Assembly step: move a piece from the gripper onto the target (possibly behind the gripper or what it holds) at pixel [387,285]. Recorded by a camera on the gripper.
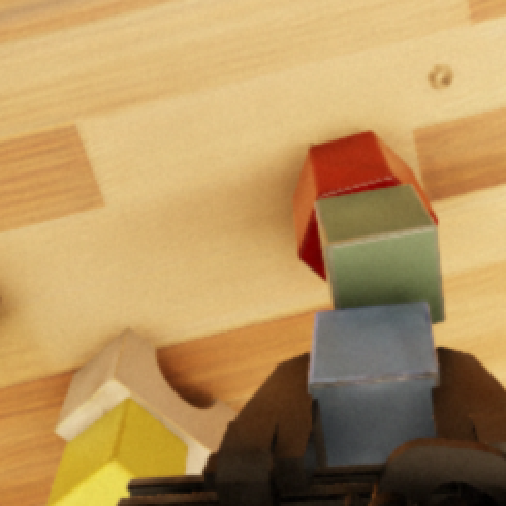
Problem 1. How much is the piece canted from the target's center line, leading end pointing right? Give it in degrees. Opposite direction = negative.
5.3
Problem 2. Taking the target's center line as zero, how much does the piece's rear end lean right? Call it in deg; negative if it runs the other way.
-5.3
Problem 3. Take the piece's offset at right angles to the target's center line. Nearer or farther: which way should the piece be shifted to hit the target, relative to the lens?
Nearer
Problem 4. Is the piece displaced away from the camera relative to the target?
Yes
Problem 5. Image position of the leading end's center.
(375, 351)
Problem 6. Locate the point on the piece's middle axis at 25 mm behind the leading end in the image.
(384, 417)
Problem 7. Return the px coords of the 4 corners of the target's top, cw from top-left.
(324, 243), (439, 225), (446, 324), (338, 342)
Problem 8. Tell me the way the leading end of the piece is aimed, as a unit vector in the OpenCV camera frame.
[0.00, -0.36, 0.93]
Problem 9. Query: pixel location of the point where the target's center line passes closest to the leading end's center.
(389, 291)
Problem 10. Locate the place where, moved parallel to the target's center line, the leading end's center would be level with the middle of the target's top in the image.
(373, 344)
